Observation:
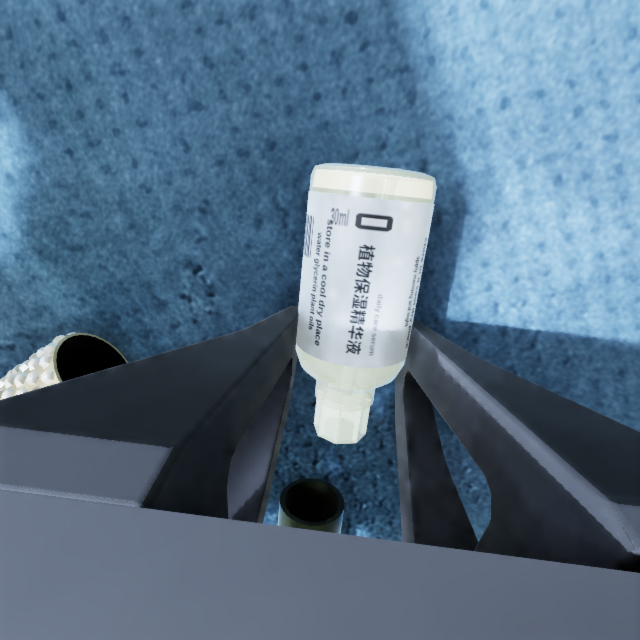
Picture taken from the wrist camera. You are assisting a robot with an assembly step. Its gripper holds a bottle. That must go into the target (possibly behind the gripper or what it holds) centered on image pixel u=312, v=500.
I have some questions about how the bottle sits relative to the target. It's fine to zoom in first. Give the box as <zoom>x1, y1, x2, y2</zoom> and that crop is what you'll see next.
<zoom>140, 260, 500, 620</zoom>
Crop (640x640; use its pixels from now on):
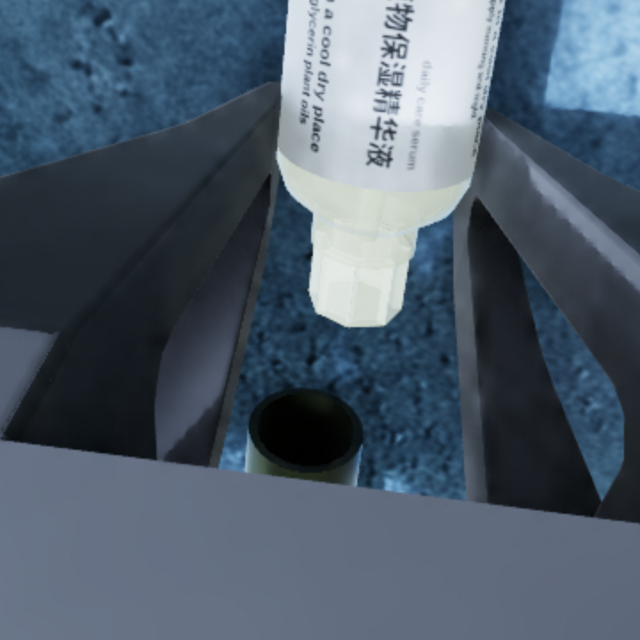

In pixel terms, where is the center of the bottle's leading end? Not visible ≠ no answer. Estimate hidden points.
(354, 300)

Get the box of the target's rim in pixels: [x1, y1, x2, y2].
[256, 393, 355, 465]

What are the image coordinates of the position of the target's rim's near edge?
(300, 465)

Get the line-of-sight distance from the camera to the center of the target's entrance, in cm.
12.4 cm

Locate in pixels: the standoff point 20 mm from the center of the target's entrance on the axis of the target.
(318, 318)

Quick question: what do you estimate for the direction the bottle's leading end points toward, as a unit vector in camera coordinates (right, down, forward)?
[-0.10, 0.95, 0.31]

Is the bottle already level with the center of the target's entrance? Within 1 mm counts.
No

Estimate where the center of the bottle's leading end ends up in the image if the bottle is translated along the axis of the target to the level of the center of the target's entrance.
(338, 424)

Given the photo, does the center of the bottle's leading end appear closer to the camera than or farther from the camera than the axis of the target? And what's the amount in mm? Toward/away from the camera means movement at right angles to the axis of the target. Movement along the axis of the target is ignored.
Farther, 1.7 mm

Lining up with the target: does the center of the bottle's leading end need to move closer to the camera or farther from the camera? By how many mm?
Closer, 1.7 mm

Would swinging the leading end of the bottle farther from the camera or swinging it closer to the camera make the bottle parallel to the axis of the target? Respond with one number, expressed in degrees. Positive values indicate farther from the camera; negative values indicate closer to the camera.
0

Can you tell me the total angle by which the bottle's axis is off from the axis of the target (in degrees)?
0°
